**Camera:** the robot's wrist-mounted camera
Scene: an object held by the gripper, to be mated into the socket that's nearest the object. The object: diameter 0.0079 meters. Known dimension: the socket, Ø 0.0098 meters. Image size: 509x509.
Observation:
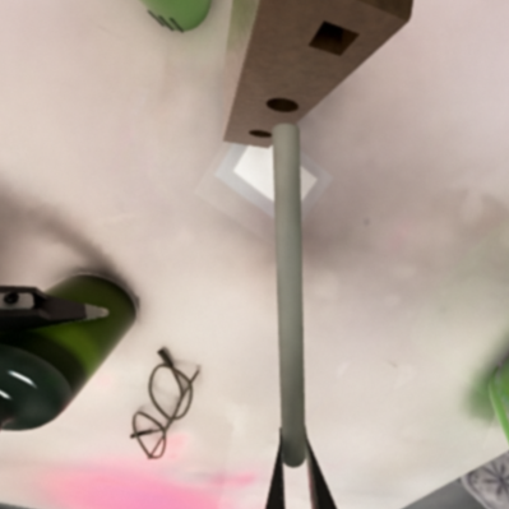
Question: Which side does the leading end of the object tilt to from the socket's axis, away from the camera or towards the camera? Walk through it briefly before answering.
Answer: If it were straight, the object would be seen about 73° from end-on
It's seen about 67° from end-on
Its tail end leans 73 - 67 = 6° towards the camera, so its leading end points away from the camera
So: Away
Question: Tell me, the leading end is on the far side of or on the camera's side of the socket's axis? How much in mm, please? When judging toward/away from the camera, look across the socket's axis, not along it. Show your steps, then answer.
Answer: Leading end at [285, 128], socket at [282, 105]
Gap along the axis ≈ 7.4 mm
Pushed straight in, it lands at [287, 99]
Its miss has a component of 6.3 px towards the camera
Scale that way ≈ 1.48 px/mm
Offset = 6.3 / 1.48 = 4.3 mm
So: 4.3 mm to the camera's side
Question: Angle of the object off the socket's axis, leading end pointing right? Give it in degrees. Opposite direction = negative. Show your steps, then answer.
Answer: Leading end at [285, 128]
50 mm back along its center line: [290, 299]
If it were straight, that would be at [276, 294]
The difference has a component of 13.6 px right
At about 3.12 px/mm, that's 13.6 / 3.12 = 4.4 mm
Its tail end leans asin(4.4 / 50) = 5° that way, so its leading end points left
So: -5
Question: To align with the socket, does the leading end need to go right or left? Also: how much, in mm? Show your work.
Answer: Leading end at [285, 128], socket at [282, 105]
Gap along the axis ≈ 7.4 mm
Pushed straight in, it lands at [287, 99]
Its miss has a component of 4.6 px right
Scale that way ≈ 3.48 px/mm
Offset = 4.6 / 3.48 = 1.3 mm
So: 1.3 mm left
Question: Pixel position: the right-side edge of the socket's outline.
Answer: [299, 107]
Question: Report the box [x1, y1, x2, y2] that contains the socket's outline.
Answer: [266, 98, 298, 112]
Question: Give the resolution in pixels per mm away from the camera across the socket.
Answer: 1.4
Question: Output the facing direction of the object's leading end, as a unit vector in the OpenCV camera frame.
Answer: [-0.02, -0.99, -0.11]
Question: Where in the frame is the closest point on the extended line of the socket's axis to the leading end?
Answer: [281, 132]
